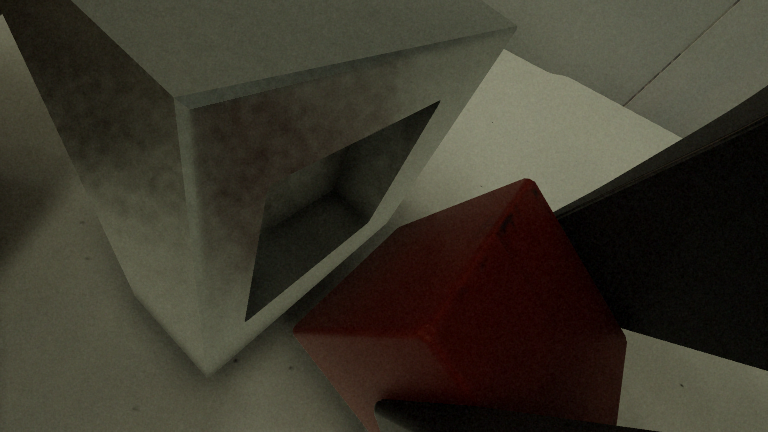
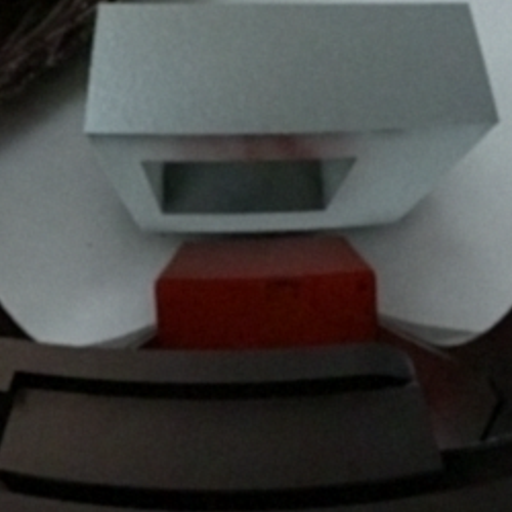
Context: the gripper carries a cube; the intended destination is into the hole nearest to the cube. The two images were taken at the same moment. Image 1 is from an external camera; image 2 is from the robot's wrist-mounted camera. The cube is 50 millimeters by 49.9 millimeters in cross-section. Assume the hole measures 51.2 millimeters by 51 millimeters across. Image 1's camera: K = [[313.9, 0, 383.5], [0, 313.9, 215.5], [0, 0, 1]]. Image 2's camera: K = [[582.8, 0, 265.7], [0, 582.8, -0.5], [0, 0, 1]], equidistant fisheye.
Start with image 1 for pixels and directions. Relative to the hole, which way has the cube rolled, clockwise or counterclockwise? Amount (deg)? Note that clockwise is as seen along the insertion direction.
3.8° counterclockwise
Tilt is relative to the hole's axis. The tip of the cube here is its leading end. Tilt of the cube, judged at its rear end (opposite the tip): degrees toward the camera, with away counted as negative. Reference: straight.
-17.9°
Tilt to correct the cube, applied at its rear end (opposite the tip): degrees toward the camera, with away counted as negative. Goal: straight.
17.9°
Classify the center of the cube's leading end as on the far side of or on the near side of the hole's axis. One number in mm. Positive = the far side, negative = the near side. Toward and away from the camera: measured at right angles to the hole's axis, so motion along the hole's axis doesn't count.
2.9
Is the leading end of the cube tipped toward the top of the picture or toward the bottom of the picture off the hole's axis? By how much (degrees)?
12.8° up
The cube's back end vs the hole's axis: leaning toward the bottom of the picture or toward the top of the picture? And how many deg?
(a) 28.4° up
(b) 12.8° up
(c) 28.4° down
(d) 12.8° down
d
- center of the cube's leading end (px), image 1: [405, 255]
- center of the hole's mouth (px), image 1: [342, 212]
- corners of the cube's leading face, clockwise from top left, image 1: [288, 330], [398, 226], [532, 173], [423, 333]
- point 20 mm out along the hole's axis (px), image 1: [403, 269]
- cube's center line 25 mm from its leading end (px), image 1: [459, 334]
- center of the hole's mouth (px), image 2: [246, 191]
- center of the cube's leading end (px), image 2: [263, 255]
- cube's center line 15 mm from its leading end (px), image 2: [266, 309]
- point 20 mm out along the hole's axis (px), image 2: [249, 263]
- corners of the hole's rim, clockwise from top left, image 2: [139, 160], [358, 156], [325, 211], [161, 214]
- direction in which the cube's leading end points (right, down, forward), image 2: [-0.04, -0.97, 0.23]
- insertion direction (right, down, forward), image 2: [-0.05, -0.82, 0.57]
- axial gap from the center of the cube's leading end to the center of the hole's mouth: 18.0 mm
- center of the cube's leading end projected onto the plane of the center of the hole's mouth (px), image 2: [260, 191]
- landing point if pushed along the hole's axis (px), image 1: [351, 206]
